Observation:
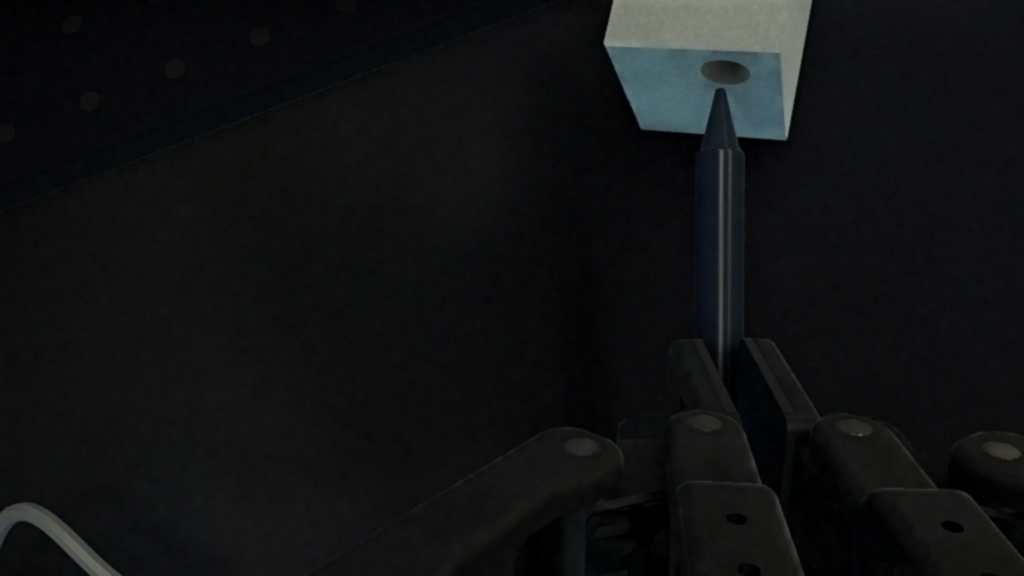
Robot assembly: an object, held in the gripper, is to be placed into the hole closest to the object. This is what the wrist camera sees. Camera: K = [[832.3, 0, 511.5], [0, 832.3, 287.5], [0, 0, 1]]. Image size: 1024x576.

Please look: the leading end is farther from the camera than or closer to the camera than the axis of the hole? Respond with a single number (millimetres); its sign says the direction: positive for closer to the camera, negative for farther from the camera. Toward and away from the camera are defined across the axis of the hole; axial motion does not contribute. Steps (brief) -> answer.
Leading end at (720,88), hole at (725,72)
Gap along the axis ≈ 7.2 mm
Pushed straight in, it lands at (726,58)
Its miss has a component of 14.2 px closer to the camera
Scale that way ≈ 2.27 px/mm
Offset = 14.2 / 2.27 = 6.3 mm
=> 6.3
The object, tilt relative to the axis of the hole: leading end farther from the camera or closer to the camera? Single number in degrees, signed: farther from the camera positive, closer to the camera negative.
-6
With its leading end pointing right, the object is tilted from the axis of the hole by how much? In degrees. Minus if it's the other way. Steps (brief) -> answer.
Leading end at (720,88)
50 mm back along its center line: (718,323)
If it were straight, that would be at (675,315)
The difference has a component of 44.6 px right
At about 5.05 px/mm, that's 44.6 / 5.05 = 8.8 mm
Its rear end leans asin(8.8 / 50) = 10° that way, so its leading end points left
=> -10
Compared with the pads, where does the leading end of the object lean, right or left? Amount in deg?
right, 1 deg
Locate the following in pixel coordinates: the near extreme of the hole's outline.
(727,60)
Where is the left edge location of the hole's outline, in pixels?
(700,69)
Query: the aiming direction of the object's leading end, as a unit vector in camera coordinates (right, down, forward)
[0.04, -0.99, 0.12]
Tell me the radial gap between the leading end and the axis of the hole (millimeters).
6.3 mm
